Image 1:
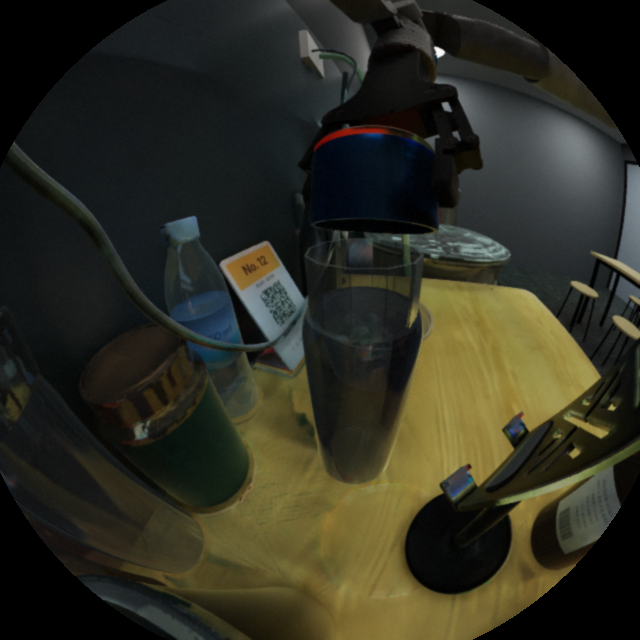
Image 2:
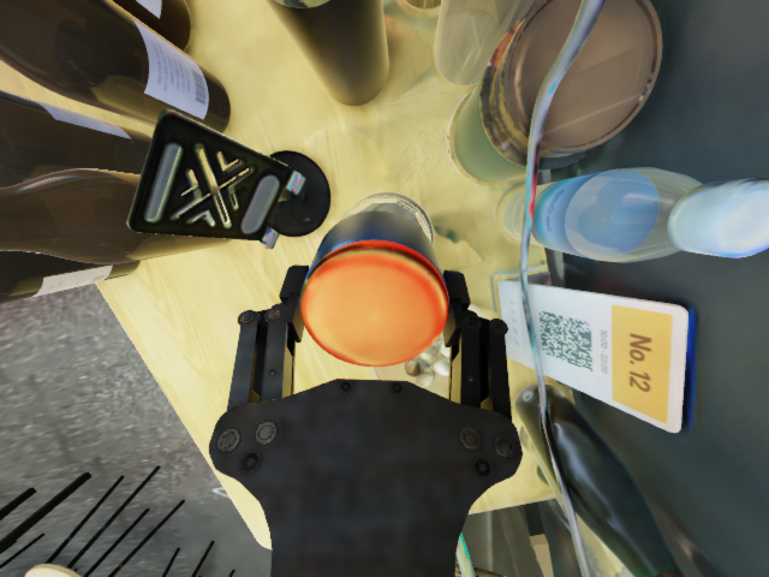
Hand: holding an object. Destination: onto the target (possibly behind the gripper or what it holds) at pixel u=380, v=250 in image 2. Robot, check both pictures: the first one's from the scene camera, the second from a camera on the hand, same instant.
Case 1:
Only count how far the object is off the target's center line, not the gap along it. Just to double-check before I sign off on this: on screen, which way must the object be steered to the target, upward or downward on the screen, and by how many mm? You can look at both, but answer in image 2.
Upward, 9.1 mm
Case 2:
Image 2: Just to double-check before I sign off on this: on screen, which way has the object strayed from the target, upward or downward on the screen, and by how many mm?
Downward, 9.1 mm
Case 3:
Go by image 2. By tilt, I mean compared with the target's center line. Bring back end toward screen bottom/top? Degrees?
Toward screen top, 15.0°
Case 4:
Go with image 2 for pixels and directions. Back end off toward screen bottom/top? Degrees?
Toward screen bottom, 15.0°
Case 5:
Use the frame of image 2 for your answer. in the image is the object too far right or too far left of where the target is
too far left
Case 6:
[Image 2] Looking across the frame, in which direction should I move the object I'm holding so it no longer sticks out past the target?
To the right.
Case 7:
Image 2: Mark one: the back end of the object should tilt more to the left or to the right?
left
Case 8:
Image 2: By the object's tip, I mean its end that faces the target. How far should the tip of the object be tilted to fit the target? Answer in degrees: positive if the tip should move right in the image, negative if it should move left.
+4.7°
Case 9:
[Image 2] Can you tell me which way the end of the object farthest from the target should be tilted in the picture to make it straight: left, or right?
Left
